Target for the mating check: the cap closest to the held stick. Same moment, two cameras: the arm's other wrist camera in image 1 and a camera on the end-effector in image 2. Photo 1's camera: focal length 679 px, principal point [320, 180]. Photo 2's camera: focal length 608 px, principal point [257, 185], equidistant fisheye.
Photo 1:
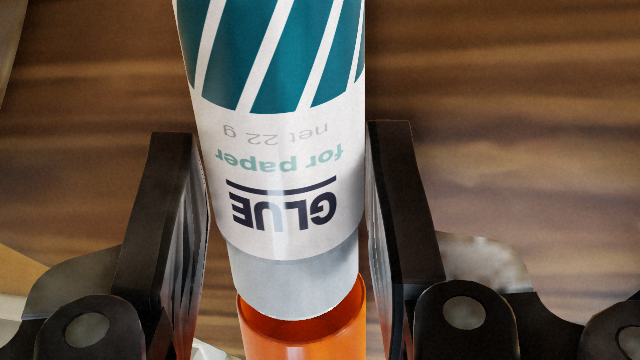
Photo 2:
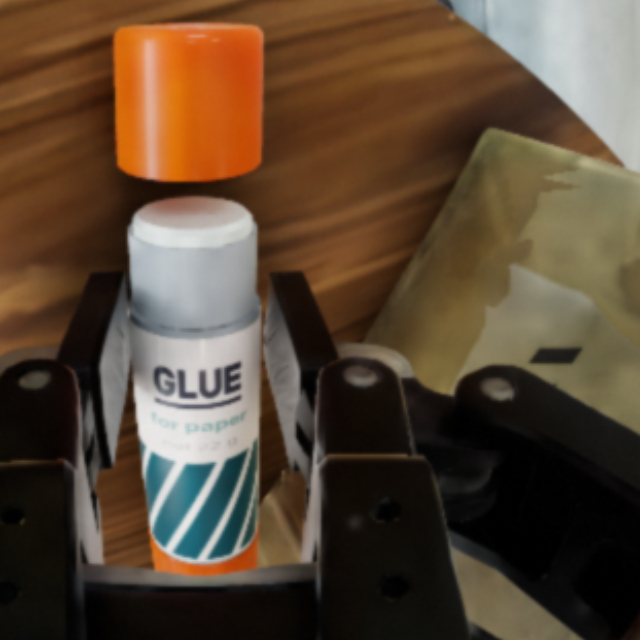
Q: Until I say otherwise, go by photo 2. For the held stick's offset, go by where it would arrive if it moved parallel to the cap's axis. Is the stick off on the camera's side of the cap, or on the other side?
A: the camera's side

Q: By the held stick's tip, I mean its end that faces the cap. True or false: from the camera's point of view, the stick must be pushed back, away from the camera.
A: True

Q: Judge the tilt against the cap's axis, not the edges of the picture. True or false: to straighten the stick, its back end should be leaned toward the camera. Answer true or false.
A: false

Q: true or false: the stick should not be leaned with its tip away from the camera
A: true
